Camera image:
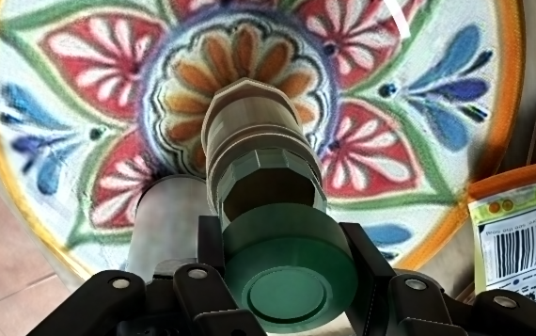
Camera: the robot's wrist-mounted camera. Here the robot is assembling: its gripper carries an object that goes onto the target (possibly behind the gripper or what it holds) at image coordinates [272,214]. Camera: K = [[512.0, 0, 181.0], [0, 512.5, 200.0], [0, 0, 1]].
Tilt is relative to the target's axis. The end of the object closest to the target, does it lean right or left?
It leans right.
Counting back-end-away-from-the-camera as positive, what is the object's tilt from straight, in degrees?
11 degrees
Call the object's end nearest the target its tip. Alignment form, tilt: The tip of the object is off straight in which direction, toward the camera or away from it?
The tip is off straight by 11° toward the camera.
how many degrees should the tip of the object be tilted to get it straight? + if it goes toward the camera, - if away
-11°
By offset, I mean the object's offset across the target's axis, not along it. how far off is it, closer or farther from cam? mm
farther, 10 mm
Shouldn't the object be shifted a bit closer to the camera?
Yes
